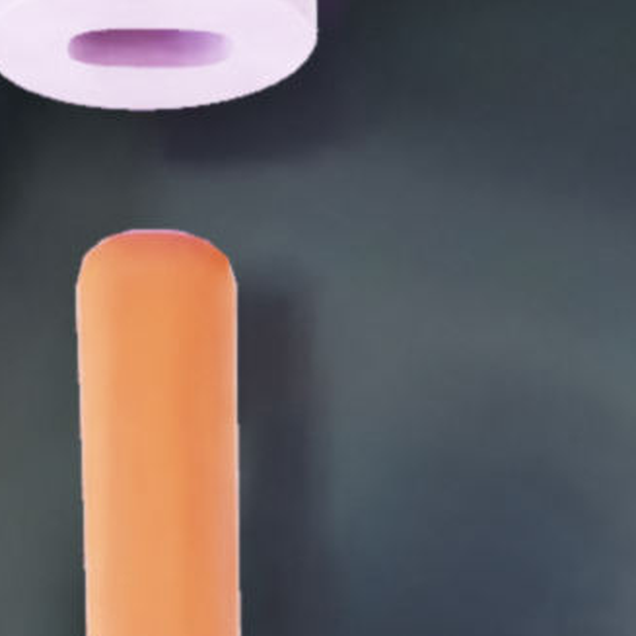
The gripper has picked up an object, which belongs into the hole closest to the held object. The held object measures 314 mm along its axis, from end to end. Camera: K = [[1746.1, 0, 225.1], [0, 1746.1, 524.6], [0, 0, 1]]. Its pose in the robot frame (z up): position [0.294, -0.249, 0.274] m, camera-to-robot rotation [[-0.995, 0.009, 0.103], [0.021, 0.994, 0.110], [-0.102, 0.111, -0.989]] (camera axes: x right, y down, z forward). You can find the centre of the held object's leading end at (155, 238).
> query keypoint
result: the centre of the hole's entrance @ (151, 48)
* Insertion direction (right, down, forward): [-0.04, -0.99, 0.13]
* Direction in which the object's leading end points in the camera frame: [-0.03, -0.95, 0.30]
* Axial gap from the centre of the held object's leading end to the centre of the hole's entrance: 0.0207 m
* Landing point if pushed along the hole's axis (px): (148, 49)
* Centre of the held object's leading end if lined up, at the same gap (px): (157, 238)
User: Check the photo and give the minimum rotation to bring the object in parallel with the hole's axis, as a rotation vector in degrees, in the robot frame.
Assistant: [-10, 0, -1]
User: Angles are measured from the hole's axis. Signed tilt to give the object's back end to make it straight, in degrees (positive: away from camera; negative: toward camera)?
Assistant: +10°
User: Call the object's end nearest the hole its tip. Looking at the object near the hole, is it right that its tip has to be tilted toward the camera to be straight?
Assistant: Yes
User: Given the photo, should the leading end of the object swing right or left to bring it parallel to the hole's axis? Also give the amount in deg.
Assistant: Left, 1 deg
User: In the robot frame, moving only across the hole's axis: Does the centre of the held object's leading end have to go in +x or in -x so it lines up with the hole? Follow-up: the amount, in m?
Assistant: -x, 0.0003 m
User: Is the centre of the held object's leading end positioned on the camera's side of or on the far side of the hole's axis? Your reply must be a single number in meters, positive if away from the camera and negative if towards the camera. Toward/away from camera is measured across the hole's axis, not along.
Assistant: 0.0002
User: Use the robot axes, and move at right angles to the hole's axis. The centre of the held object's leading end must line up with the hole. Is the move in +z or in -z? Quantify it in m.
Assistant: +z, 0.0001 m
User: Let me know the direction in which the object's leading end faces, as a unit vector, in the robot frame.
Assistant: [0.05, -0.91, -0.40]
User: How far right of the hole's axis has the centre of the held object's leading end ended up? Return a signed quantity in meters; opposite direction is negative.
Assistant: -0.0003
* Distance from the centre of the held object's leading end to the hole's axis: 0.0003 m
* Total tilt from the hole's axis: 10 deg
